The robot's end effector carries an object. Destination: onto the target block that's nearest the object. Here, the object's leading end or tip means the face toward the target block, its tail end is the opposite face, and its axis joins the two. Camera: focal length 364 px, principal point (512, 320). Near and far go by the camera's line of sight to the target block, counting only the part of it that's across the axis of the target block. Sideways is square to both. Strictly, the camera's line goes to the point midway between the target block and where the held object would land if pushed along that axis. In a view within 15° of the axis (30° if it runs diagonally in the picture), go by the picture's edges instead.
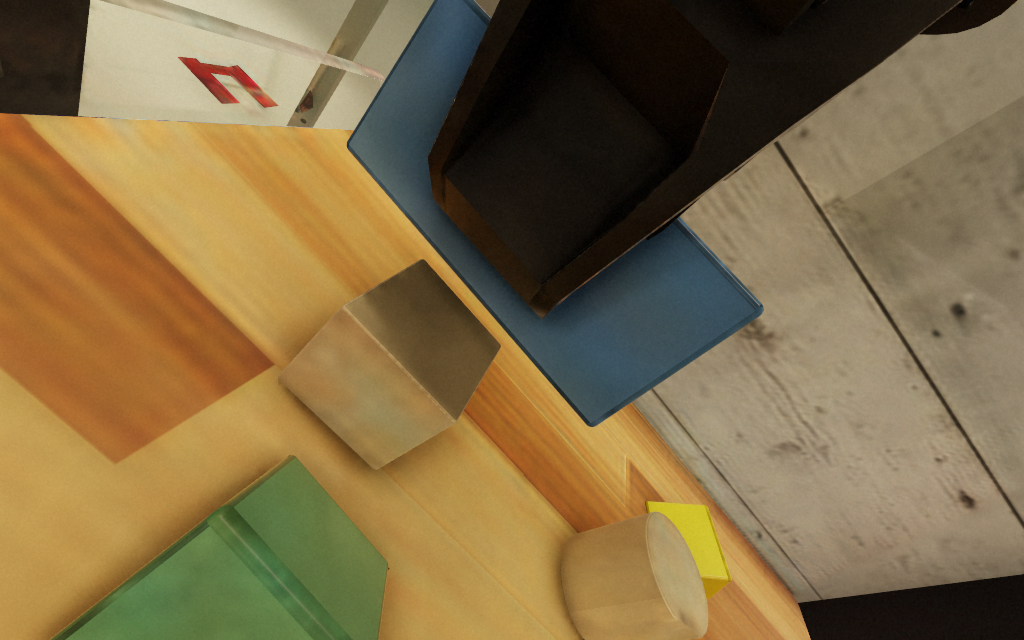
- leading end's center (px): (495, 275)
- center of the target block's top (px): (438, 329)
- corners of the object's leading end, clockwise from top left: (341, 145), (434, 175), (607, 370), (589, 432)
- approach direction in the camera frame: [-0.71, 0.51, 0.48]
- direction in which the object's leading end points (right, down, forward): [-0.68, 0.63, 0.38]
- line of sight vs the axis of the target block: 51°
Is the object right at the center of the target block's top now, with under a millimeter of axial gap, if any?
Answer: no
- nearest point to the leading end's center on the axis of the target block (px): (496, 281)
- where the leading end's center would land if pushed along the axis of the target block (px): (437, 322)
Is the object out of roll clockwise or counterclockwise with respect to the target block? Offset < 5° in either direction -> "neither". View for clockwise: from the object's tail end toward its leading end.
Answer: clockwise
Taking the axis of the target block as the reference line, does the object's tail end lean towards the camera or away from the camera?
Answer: away
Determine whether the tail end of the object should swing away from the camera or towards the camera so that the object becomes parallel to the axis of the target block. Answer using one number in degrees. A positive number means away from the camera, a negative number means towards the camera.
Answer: -7
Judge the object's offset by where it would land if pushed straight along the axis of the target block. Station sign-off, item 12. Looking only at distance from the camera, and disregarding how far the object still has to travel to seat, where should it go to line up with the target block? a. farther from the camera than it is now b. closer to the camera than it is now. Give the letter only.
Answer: b
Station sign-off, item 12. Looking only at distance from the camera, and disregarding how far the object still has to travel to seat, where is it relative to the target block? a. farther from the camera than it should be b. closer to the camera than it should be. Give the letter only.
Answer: a
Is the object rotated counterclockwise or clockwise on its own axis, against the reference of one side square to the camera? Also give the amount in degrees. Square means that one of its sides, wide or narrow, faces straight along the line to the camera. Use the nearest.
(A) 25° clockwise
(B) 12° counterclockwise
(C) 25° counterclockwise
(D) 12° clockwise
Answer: D
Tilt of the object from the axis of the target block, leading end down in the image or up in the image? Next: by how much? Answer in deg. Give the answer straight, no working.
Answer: 6° down
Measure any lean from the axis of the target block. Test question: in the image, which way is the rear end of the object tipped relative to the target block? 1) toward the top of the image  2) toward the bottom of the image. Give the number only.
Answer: 1
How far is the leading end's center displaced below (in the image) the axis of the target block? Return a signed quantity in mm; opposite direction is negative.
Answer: -1.1
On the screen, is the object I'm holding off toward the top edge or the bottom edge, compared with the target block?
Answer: top
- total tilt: 9°
